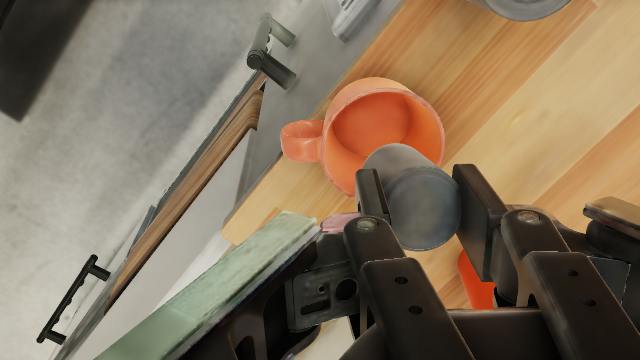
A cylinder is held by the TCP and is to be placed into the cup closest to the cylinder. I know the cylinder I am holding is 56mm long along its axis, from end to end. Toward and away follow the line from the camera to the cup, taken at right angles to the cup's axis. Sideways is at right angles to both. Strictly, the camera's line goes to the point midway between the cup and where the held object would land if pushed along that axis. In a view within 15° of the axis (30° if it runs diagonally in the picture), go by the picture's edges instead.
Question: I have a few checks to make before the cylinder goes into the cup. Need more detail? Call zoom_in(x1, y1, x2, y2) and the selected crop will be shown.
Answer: zoom_in(210, 0, 550, 340)
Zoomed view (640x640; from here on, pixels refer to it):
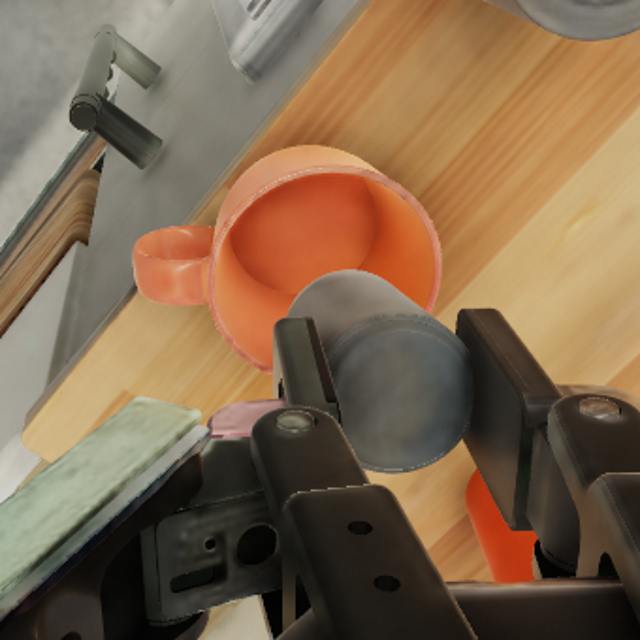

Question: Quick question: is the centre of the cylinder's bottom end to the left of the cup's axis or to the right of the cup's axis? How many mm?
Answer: 0 mm

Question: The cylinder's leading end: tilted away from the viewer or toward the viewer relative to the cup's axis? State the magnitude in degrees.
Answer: Away, 15°

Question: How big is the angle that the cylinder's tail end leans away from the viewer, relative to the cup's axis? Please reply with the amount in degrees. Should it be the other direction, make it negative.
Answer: -15
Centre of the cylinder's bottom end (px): (347, 333)
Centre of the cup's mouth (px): (324, 280)
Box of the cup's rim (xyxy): [214, 174, 434, 377]
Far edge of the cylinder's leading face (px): (371, 390)
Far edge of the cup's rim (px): (360, 369)
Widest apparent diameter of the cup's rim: 224 px
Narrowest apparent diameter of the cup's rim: 200 px
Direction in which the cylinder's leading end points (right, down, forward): [-0.01, -0.20, 0.98]
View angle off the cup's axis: 25°
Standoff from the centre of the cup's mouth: 29 mm
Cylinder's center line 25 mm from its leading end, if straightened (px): (370, 390)
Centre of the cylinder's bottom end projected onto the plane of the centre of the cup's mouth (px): (325, 279)
